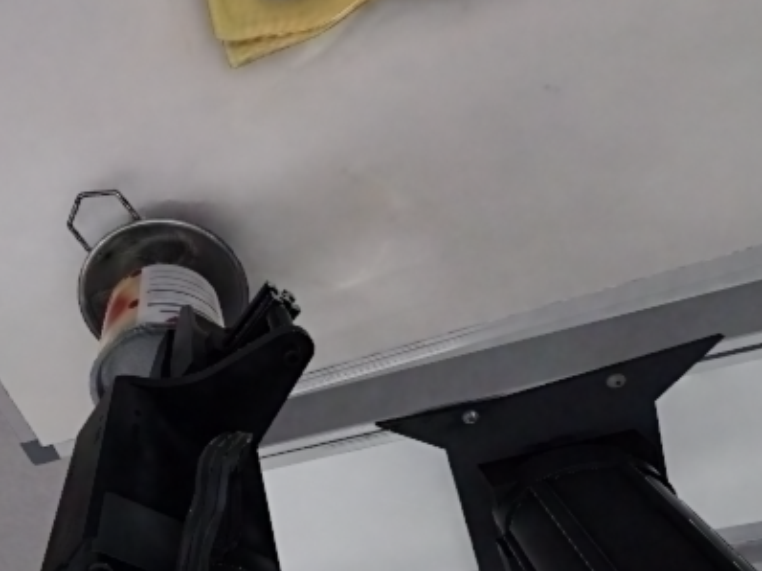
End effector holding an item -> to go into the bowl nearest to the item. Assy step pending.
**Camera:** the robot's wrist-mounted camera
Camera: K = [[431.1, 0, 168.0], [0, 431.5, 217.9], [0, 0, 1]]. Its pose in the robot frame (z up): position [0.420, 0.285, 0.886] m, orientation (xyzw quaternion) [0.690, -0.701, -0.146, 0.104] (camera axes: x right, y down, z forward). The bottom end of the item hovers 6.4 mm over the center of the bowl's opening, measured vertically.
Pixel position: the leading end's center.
(163, 313)
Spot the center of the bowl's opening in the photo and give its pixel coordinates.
(162, 299)
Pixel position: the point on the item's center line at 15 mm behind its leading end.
(163, 329)
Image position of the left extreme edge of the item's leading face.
(107, 308)
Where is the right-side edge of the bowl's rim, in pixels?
(241, 309)
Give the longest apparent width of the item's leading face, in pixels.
112 px
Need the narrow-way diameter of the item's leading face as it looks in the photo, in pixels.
95 px
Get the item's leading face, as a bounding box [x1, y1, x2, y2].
[107, 263, 219, 358]
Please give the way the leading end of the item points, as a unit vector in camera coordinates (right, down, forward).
[-0.01, -0.38, 0.93]
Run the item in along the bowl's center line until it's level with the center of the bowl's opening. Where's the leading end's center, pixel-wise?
(164, 307)
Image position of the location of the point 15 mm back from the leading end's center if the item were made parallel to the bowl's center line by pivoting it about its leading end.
(161, 329)
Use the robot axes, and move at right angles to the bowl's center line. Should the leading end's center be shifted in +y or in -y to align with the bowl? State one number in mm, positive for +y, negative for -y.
1
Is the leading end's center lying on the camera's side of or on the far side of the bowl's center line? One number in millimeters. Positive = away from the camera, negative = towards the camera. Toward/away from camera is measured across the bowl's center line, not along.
5
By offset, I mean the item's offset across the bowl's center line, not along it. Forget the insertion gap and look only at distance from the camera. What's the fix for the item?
Move it toward the camera.
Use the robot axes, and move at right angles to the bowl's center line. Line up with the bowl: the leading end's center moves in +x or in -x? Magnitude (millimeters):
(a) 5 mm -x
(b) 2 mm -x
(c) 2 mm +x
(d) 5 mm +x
d
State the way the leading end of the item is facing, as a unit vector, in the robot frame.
[0.03, 0.07, -1.00]
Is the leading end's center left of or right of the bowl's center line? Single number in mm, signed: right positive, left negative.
2
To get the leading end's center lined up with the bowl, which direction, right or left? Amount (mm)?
left, 2 mm
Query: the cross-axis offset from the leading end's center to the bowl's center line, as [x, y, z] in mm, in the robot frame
[5.2, 0.9, 0.0]
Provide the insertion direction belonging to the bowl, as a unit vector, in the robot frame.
[0.00, 0.00, -1.00]
